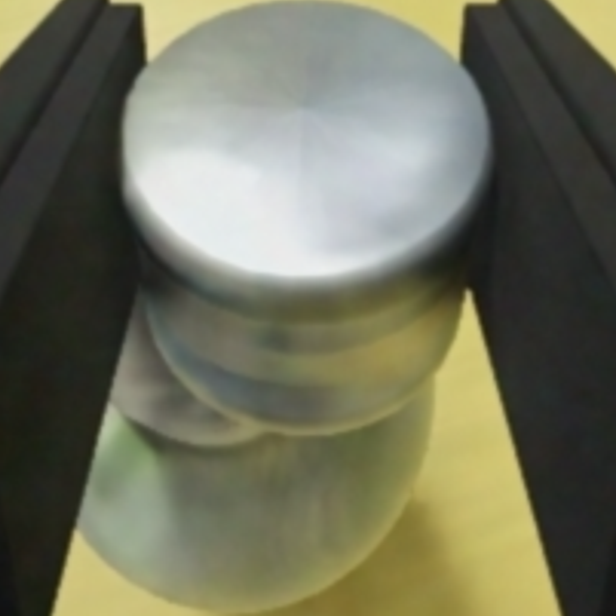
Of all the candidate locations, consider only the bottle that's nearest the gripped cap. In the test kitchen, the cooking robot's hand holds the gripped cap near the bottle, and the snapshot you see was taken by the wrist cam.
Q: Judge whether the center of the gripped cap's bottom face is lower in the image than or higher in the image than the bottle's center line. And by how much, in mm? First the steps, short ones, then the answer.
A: Lower end at (303, 277), bottle at (197, 281)
Gap along the axis ≈ 7.7 mm
Pushed straight on, it lands at (303, 295)
Its miss has a component of 14.4 px down in the image
Scale that way ≈ 10.3 px/mm
Offset = 14.4 / 10.3 = 1.4 mm
=> 1.4 mm lower
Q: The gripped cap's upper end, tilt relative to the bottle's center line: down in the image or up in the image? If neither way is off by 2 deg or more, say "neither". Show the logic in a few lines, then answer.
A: Lower end at (303, 277)
20 mm back along its center line: (303, 129)
If it were straight, that would be at (304, 212)
The difference has a component of 87.7 px up in the image
At about 12.92 px/mm, that's 87.7 / 12.92 = 6.8 mm
Its upper end leans asin(6.8 / 20) = 20° that way, so its lower end points down in the image
=> Up
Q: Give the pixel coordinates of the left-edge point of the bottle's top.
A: (64, 282)
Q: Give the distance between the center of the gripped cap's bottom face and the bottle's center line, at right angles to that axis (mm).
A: 10.8
